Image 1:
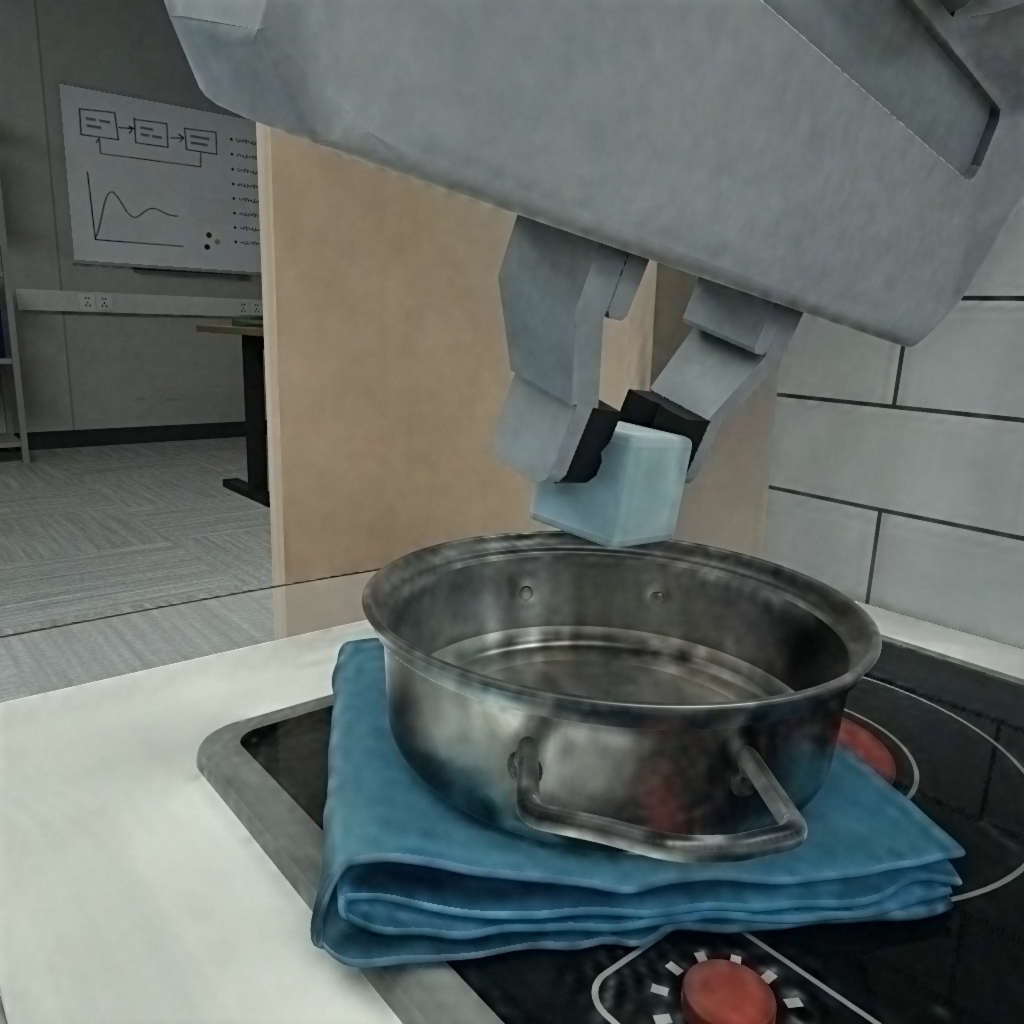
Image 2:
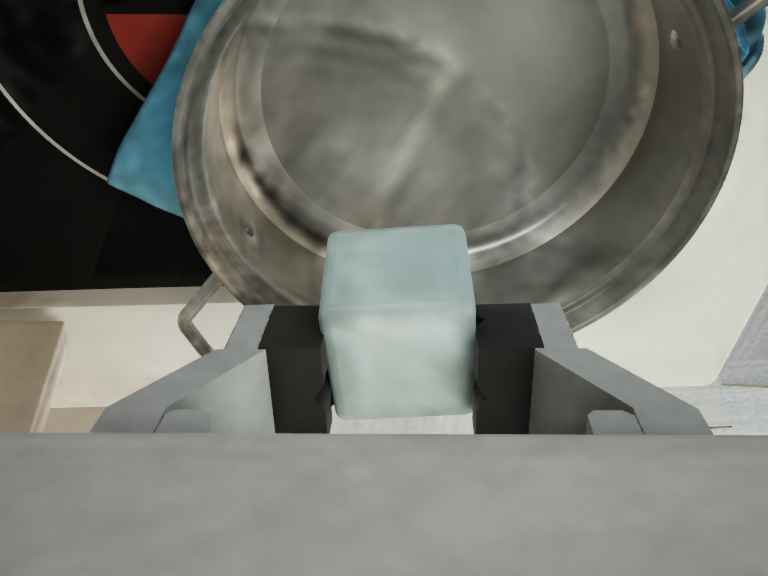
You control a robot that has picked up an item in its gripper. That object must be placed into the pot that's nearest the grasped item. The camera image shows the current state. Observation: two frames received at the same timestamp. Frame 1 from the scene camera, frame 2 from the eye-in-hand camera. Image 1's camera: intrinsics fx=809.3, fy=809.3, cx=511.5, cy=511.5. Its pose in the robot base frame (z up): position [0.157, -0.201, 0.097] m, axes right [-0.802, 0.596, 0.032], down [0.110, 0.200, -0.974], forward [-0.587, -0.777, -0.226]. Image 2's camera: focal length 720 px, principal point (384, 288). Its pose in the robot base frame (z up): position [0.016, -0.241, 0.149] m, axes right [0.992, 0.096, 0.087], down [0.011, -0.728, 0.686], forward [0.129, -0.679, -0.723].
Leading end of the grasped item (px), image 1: (600, 530)
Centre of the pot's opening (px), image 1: (612, 595)
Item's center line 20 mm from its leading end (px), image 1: (616, 442)
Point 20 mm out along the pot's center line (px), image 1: (619, 499)
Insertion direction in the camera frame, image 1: [-0.03, 0.97, 0.23]
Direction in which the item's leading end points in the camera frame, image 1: [-0.16, 0.96, 0.22]
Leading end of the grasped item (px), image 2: (399, 278)
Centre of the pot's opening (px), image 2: (459, 183)
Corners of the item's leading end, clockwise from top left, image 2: (327, 228), (463, 219), (465, 324), (343, 331)
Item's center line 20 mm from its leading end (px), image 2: (401, 355)
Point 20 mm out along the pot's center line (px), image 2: (479, 255)
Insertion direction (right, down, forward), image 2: [-0.09, -0.69, 0.72]
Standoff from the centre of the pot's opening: 9 mm
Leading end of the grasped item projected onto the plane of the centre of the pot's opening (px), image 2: (395, 247)
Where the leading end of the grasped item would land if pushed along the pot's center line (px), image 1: (598, 568)

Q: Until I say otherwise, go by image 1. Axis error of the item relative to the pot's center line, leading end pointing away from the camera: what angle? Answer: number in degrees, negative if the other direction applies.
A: -1

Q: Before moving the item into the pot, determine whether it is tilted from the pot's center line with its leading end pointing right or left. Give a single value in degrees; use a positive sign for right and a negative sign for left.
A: -7

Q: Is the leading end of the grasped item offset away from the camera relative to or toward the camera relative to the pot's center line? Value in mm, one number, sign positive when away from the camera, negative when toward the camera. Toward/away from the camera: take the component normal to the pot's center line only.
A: 18

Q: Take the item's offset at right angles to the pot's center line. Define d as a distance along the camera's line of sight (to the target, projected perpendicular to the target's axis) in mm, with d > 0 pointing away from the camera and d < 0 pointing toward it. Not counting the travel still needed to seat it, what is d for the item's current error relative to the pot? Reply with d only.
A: 18

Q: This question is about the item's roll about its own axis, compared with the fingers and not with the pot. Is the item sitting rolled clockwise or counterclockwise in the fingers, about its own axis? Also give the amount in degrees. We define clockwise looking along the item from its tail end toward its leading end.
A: Counterclockwise, 3°

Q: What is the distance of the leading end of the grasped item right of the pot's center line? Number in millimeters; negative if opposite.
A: -3

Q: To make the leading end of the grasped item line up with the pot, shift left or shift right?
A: Right

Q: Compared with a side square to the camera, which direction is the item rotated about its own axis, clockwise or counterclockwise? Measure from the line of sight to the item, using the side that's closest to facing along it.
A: Clockwise

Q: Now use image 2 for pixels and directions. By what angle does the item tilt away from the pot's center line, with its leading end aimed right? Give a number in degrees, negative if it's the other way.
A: 4

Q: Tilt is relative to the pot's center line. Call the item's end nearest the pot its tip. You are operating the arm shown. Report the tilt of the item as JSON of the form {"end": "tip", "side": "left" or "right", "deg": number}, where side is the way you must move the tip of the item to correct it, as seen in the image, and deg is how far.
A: {"end": "tip", "side": "left", "deg": 4}

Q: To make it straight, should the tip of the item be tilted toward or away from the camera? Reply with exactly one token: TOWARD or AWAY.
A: TOWARD
